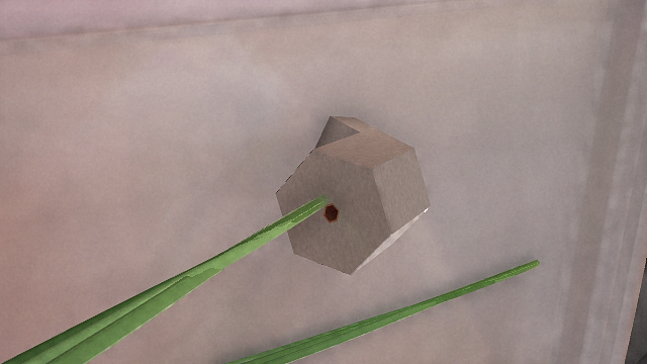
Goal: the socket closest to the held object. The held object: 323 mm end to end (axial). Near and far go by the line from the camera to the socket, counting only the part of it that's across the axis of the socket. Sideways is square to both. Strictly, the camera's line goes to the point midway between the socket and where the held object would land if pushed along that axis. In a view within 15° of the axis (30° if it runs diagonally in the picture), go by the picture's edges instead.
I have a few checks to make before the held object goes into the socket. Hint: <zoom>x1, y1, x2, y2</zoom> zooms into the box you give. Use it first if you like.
<zoom>260, 140, 370, 250</zoom>
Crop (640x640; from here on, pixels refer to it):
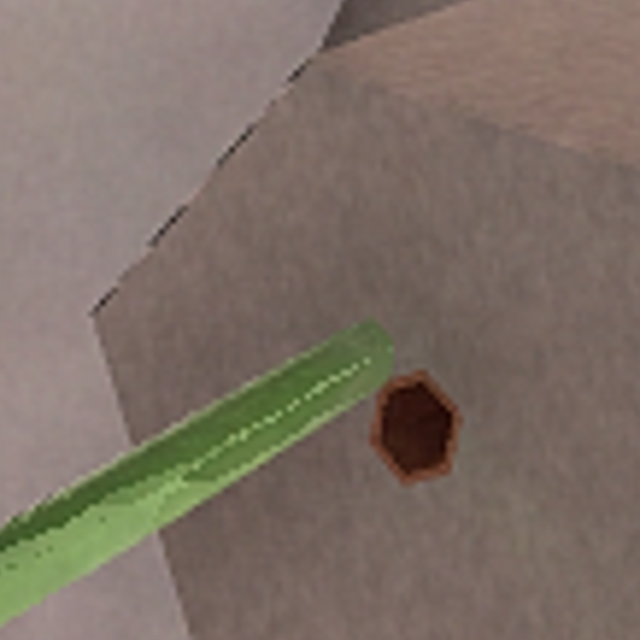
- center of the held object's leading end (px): x=371, y=351
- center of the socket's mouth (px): x=415, y=428
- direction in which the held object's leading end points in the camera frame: [0.35, -0.18, 0.92]
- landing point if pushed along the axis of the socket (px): x=379, y=347

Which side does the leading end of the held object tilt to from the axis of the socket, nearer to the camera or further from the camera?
further

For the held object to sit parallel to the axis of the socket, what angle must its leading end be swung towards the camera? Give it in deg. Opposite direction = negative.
6
